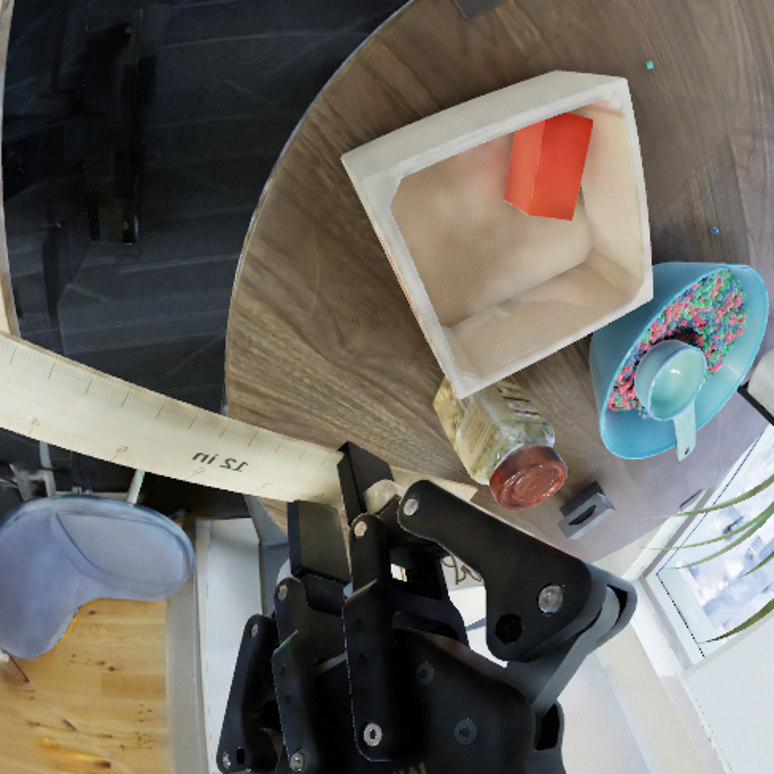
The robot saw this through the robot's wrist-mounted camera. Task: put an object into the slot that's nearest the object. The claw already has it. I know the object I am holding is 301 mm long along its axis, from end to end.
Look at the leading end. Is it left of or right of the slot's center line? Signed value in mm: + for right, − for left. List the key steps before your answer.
Leading end at (456, 506), slot at (583, 517)
Gap along the axis ≈ 249.2 mm
Pushed straight in, it lands at (578, 521)
Its miss has a component of 5.0 px left
Scale that way ≈ 0.95 px/mm
Offset = 5.0 / 0.95 = 5.3 mm
Final answer: -5.3
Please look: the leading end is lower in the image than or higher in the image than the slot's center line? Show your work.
Leading end at (456, 506), slot at (583, 517)
Gap along the axis ≈ 249.2 mm
Pushed straight in, it lands at (578, 521)
Its miss has a component of 3.1 px down in the image
Scale that way ≈ 0.98 px/mm
Offset = 3.1 / 0.98 = 3.2 mm
Final answer: lower
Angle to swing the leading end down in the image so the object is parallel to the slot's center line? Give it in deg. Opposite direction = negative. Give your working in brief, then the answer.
Leading end at (456, 506)
50 mm back along its center line: (401, 497)
If it were straight, that would be at (400, 497)
The difference has a component of 0.4 px down in the image
At about 2.22 px/mm, that's 0.4 / 2.22 = 0.2 mm
Its tail end leans asin(0.2 / 50) = 0° that way
Final answer: 0
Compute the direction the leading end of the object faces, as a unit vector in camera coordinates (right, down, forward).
[0.59, 0.35, 0.73]
